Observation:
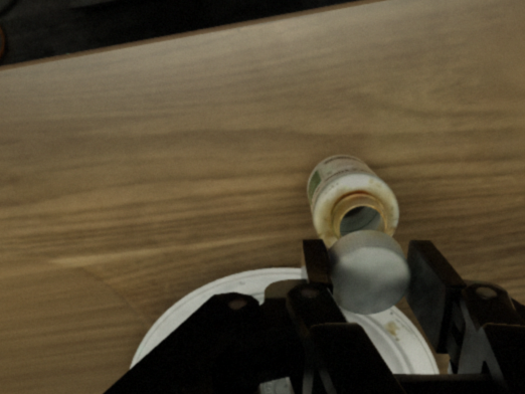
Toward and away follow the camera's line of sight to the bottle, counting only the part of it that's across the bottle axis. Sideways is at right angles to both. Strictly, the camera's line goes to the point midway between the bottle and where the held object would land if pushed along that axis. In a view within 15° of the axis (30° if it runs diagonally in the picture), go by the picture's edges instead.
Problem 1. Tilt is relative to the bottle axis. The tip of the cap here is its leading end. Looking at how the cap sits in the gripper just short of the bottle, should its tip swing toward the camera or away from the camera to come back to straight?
Its tip should swing 11.2° away from the camera.

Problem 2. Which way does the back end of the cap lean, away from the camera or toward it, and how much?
Away from the camera, 11.2 degrees.

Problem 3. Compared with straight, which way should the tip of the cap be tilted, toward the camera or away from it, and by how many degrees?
Away from the camera, 11.2°

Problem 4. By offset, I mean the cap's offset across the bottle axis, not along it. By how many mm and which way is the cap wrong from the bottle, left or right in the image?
6 mm left

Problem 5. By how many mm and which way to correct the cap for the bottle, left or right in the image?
6 mm right

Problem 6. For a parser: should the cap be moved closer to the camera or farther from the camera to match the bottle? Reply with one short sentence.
It should be moved farther from the camera.

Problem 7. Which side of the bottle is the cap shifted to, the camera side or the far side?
The camera side, 5 mm.

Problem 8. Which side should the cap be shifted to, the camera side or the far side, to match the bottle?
The far side, 5 mm.
